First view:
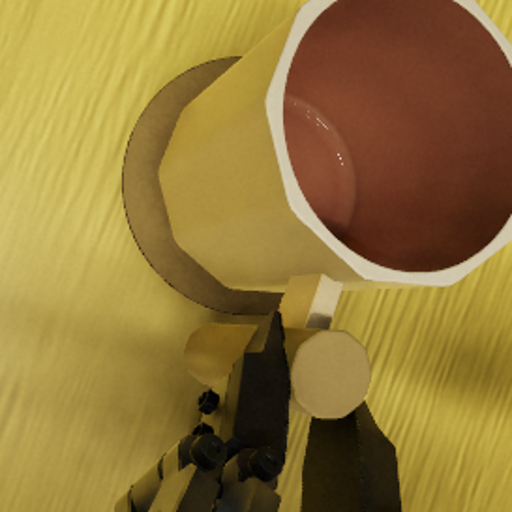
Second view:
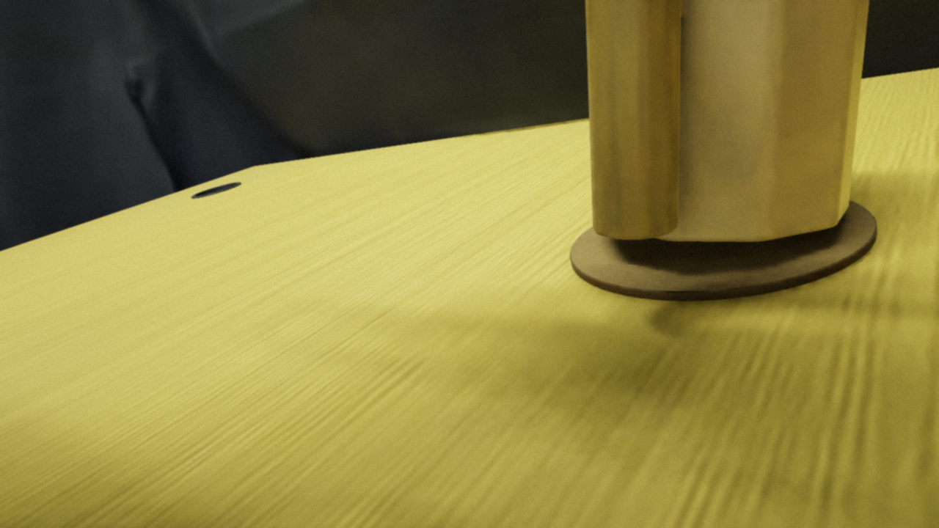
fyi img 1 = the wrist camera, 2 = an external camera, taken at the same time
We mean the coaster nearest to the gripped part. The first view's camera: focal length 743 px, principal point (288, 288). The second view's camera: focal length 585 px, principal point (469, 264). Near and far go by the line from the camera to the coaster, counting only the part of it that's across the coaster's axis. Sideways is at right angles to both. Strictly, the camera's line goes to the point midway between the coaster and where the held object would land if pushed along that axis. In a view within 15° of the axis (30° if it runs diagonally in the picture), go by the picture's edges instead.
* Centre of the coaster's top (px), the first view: (254, 186)
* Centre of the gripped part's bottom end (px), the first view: (264, 186)
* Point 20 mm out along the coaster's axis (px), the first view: (267, 181)
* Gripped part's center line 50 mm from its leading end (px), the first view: (323, 164)
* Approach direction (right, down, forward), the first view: [-0.29, -0.04, 0.96]
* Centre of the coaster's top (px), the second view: (707, 231)
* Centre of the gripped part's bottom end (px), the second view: (712, 209)
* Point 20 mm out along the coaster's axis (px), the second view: (702, 178)
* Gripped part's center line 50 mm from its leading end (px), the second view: (716, 62)
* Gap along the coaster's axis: 8 mm
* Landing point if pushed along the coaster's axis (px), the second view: (714, 230)
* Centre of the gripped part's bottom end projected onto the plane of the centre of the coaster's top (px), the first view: (259, 188)
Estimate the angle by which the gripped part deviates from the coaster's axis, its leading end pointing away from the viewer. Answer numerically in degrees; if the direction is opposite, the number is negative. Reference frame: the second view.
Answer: -3.8
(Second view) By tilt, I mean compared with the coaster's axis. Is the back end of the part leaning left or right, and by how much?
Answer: Right, 6.8°
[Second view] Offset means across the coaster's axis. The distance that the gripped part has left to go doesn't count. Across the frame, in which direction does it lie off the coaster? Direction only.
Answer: right
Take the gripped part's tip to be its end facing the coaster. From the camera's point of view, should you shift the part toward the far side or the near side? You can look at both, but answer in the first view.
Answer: The near side
